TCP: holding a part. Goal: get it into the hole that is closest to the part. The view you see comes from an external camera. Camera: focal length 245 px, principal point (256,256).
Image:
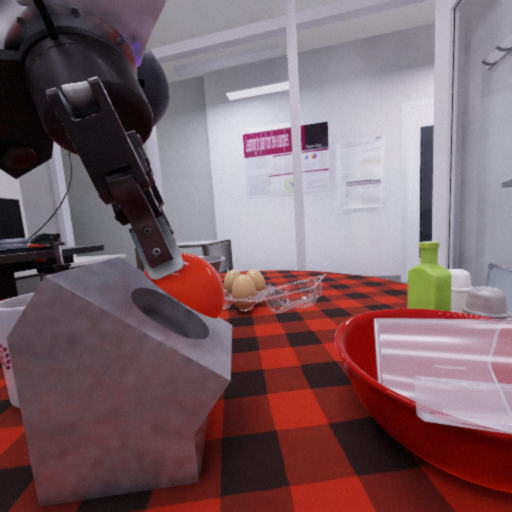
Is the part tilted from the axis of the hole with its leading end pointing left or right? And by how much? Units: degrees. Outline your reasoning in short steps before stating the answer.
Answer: Leading end at (181,294)
20 mm back along its center line: (198,271)
If it were straight, that would be at (196,271)
The difference has a component of 1.0 px right
At about 1.43 px/mm, that's 1.0 / 1.43 = 0.7 mm
Its back end leans asin(0.7 / 20) = 2° that way, so its leading end points left
Final answer: 2° left

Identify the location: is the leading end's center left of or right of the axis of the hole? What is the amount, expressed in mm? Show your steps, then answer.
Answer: Leading end at (181,294), hole at (172,313)
Gap along the axis ≈ 15.6 mm
Pushed straight in, it lands at (169,312)
Its miss has a component of 2.1 px left
Scale that way ≈ 1.42 px/mm
Offset = 2.1 / 1.42 = 1.5 mm
Final answer: 1.5 mm left

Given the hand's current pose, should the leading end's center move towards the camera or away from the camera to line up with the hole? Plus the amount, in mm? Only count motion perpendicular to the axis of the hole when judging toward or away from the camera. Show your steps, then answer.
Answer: Leading end at (181,294), hole at (172,313)
Gap along the axis ≈ 15.6 mm
Pushed straight in, it lands at (169,312)
Its miss has a component of 1.1 px towards the camera
Scale that way ≈ 0.61 px/mm
Offset = 1.1 / 0.61 = 1.8 mm
Final answer: 1.8 mm away

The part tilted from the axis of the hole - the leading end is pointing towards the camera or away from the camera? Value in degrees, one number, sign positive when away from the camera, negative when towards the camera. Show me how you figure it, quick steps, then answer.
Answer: If it were straight, the part would be seen about 71° from end-on
It's seen about 78° from end-on
Its back end leans 78 - 71 = 7° away from the camera, so its leading end points towards the camera
Final answer: -7
